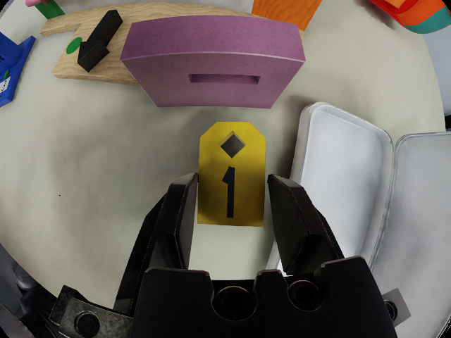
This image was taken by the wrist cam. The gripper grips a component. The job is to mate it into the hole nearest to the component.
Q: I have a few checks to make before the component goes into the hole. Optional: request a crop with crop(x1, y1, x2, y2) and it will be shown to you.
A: crop(80, 50, 310, 280)
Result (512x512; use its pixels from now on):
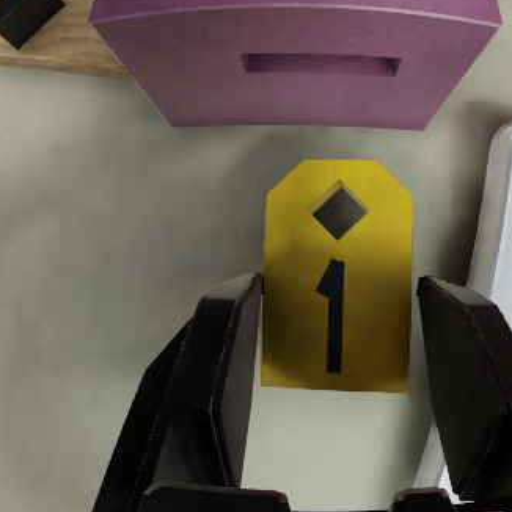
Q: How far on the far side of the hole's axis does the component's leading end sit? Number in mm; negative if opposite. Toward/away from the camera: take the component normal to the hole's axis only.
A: 14.8
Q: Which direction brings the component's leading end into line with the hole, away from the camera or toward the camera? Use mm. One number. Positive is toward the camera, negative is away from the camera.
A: 14.8
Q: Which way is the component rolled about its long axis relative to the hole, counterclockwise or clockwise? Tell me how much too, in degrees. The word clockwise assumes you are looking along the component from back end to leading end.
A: Counterclockwise, 8.9°
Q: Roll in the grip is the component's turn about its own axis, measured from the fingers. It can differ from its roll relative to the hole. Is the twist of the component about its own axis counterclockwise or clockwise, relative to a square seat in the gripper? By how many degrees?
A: Counterclockwise, 8.9°
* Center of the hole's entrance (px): (321, 63)
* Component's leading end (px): (340, 163)
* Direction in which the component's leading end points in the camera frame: [0.03, -1.00, 0.07]
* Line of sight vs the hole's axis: 59.2°
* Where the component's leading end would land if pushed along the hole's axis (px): (340, 91)
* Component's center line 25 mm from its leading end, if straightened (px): (339, 260)
